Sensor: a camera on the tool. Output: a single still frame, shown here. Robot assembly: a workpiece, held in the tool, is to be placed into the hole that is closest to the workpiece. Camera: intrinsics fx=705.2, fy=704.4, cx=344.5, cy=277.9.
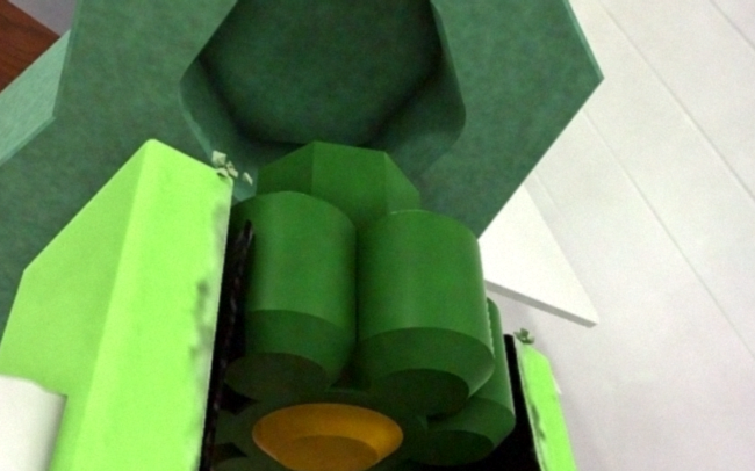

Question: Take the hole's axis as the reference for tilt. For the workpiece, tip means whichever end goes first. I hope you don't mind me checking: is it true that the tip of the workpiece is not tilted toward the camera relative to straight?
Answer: No
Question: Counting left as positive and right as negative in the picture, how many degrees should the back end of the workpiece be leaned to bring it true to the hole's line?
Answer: -6°
